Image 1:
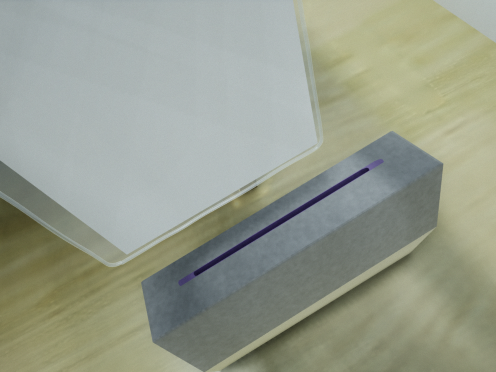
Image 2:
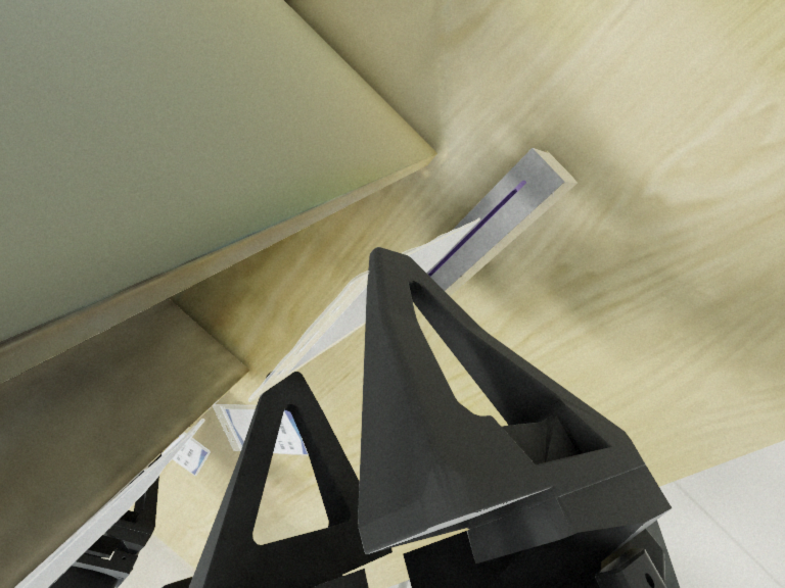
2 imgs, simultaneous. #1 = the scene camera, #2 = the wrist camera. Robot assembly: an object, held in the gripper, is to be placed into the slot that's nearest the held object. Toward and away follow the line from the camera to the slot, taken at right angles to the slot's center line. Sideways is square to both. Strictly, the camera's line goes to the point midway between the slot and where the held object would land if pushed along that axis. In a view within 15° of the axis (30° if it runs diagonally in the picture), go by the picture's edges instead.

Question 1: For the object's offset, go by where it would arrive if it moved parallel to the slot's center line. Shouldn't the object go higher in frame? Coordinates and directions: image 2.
Yes

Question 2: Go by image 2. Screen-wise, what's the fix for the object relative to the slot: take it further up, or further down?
Take it further up on the screen.

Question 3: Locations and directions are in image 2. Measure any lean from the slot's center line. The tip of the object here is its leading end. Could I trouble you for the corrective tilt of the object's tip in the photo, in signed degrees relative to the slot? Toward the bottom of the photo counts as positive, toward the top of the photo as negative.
+6°

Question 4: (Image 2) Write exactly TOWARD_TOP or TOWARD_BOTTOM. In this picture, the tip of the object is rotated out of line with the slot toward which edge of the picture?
TOWARD_TOP

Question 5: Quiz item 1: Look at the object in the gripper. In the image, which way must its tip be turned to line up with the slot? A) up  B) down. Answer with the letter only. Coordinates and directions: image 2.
B

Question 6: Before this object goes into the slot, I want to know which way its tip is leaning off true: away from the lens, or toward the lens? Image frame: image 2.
Away from the lens

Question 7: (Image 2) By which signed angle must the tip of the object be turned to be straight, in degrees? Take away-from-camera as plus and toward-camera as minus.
-3°

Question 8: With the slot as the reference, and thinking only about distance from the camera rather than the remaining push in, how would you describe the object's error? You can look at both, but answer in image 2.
Further from the camera than the target

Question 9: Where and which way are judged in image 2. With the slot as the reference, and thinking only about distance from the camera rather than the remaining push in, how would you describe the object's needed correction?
Closer to the camera
